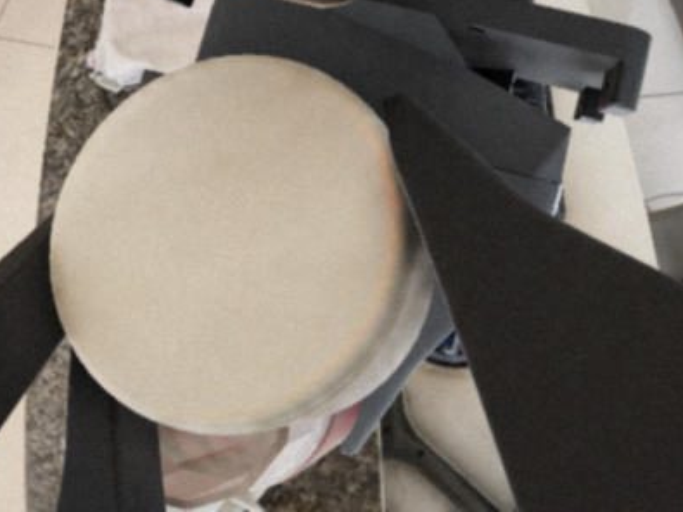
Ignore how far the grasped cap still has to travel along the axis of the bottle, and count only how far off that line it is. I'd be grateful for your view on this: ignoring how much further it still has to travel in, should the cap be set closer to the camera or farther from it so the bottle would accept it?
farther

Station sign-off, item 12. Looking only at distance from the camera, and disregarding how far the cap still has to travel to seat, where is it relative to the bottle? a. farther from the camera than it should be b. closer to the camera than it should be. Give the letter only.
b

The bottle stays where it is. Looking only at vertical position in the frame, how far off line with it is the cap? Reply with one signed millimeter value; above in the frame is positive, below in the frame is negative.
+18.8 mm

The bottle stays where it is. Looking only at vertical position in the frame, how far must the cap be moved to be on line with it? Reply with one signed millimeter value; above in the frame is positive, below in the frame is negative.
-18.8 mm

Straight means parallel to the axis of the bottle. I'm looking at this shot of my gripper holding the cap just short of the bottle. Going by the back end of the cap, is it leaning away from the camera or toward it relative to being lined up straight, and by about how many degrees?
Away from the camera, 4°

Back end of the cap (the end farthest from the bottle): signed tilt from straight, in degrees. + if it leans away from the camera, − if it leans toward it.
4°
